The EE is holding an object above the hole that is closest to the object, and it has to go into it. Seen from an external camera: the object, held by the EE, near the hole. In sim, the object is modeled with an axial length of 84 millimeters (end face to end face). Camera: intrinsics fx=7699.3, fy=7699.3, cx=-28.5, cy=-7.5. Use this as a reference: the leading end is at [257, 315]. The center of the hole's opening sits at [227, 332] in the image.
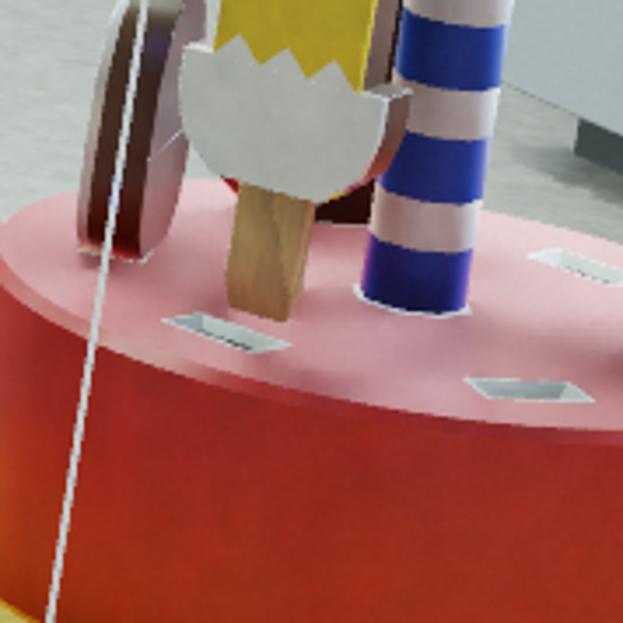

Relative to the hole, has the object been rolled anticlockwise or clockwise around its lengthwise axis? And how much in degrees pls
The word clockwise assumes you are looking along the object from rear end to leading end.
anticlockwise, 11.7°

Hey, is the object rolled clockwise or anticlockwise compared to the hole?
anticlockwise

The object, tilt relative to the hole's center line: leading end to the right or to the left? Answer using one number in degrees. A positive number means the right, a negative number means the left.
-0.3

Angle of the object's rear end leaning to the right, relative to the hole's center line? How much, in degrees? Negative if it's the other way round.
+0.3

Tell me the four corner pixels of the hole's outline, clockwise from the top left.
[172, 321], [203, 316], [281, 344], [250, 349]

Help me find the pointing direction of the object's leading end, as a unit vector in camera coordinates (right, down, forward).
[-0.15, 0.96, 0.23]

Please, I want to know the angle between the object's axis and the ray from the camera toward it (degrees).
74.5°

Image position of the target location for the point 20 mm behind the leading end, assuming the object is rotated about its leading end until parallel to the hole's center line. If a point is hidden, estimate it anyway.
[283, 150]

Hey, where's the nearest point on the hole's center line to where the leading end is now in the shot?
[232, 299]

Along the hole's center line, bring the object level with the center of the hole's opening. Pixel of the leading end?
[252, 348]
